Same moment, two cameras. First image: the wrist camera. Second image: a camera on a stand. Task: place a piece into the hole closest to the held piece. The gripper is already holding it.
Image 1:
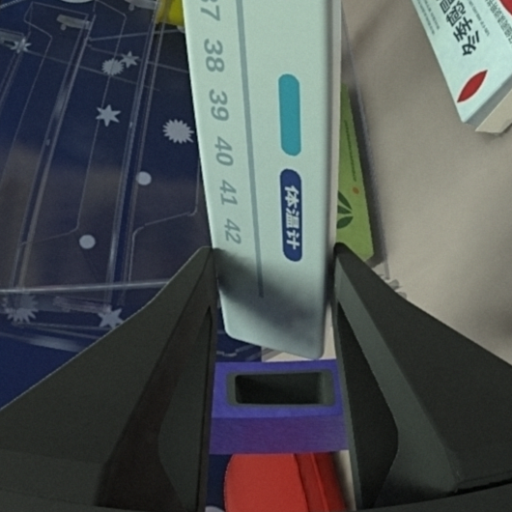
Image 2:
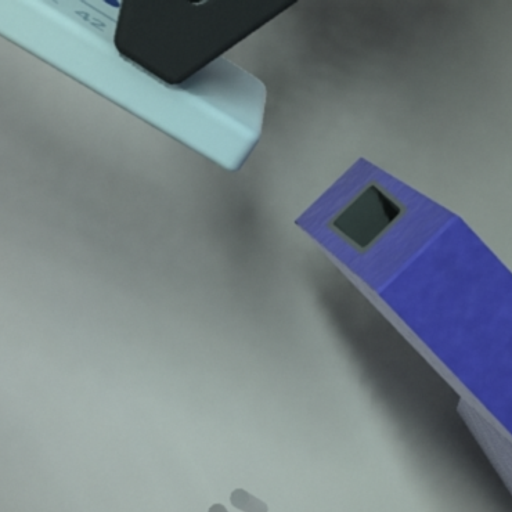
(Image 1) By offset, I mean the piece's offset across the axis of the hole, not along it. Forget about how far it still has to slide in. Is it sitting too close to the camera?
No
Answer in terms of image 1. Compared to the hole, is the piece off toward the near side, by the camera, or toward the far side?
Toward the far side, 5 mm.
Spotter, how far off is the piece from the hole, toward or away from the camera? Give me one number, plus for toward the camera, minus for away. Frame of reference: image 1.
-5 mm
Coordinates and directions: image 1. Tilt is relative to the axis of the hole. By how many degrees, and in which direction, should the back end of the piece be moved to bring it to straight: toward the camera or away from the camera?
15°, toward the camera
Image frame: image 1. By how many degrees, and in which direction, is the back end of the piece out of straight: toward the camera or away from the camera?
15°, away from the camera
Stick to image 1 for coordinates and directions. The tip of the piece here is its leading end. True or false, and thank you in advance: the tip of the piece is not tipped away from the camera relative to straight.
True
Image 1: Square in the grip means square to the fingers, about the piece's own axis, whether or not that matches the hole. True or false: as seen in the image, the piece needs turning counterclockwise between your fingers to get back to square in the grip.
True
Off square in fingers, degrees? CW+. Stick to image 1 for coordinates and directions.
+19°
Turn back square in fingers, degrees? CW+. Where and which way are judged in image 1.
-19°
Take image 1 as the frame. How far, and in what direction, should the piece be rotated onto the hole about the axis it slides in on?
19 degrees counterclockwise
